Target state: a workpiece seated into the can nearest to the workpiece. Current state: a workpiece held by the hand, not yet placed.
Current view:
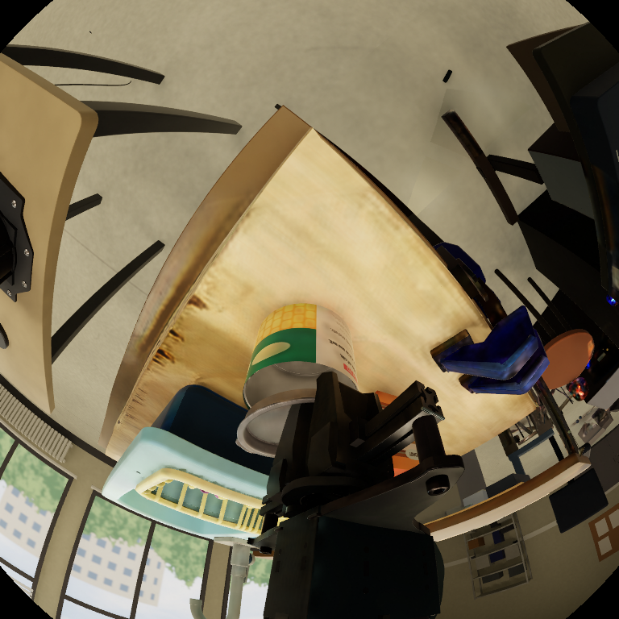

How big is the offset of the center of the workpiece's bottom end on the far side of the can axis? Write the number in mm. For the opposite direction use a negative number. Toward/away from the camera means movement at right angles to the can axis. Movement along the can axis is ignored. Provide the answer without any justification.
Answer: 1.0

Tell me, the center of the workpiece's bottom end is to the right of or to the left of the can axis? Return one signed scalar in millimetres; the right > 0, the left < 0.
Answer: -0.5

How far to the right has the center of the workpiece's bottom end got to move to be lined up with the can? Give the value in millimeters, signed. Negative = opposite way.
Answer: 0.5

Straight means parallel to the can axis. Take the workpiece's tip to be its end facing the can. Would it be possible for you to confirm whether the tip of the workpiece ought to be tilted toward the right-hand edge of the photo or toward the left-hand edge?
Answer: It ought to be tilted toward the right-hand edge.

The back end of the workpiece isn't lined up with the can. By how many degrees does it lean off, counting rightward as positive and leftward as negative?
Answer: +11°

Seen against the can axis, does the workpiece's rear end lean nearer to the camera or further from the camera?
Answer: Further

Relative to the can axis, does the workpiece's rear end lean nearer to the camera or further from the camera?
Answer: Further
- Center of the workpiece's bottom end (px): [299, 419]
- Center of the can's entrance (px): [301, 399]
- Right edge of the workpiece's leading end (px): [350, 412]
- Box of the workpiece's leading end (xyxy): [245, 388, 350, 443]
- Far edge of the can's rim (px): [299, 428]
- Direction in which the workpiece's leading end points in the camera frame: [-0.17, -0.60, 0.78]
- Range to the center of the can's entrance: 15.8 cm
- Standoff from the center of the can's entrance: 12.9 mm
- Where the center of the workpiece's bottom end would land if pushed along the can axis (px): [300, 400]
